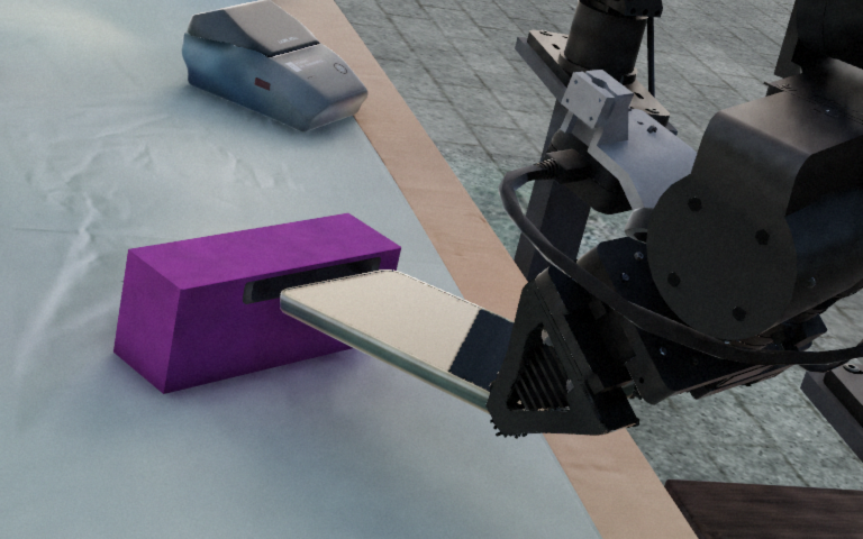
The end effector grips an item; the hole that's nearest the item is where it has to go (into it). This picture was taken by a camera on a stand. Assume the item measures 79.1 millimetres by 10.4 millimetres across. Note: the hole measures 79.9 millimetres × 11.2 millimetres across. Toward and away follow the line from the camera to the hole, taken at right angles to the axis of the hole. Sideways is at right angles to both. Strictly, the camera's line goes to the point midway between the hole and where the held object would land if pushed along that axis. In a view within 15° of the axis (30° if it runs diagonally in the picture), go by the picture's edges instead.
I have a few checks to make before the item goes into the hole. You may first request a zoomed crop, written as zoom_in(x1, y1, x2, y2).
zoom_in(90, 119, 510, 539)
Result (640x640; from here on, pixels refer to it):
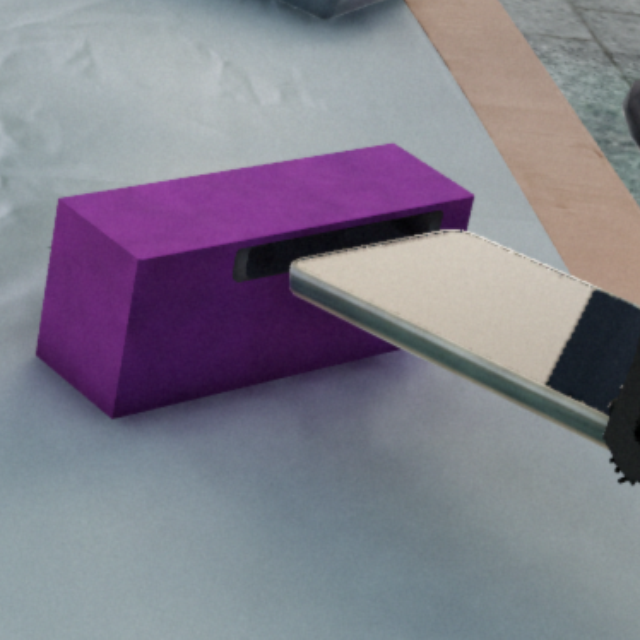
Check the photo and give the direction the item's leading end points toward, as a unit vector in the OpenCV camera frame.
[-0.69, -0.29, 0.66]
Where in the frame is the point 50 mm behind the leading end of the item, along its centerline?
[472, 303]
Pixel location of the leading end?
[370, 256]
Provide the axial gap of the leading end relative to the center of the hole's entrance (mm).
10.1 mm
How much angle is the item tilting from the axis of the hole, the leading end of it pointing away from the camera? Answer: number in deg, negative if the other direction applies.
5
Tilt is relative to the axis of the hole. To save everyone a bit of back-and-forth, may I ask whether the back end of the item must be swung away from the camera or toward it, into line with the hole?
Away
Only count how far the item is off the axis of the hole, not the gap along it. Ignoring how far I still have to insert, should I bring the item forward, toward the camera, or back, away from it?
I should bring it forward.
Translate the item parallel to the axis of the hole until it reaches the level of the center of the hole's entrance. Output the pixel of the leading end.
[351, 243]
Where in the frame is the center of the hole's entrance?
[341, 245]
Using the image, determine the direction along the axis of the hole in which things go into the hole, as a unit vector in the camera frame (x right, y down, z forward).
[-0.67, -0.43, 0.60]
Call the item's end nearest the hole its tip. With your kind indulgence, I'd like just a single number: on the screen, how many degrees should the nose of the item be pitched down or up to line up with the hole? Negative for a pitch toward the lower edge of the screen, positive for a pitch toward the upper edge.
+7°
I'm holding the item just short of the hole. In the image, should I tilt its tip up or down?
Up
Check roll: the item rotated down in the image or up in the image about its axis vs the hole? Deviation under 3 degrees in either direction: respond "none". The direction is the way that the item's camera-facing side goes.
none
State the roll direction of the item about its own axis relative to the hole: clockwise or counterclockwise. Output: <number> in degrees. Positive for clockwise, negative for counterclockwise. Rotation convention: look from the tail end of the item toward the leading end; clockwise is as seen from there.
0
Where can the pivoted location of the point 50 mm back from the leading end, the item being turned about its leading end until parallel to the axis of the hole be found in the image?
[469, 324]
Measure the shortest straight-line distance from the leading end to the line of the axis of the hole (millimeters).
4.6 mm
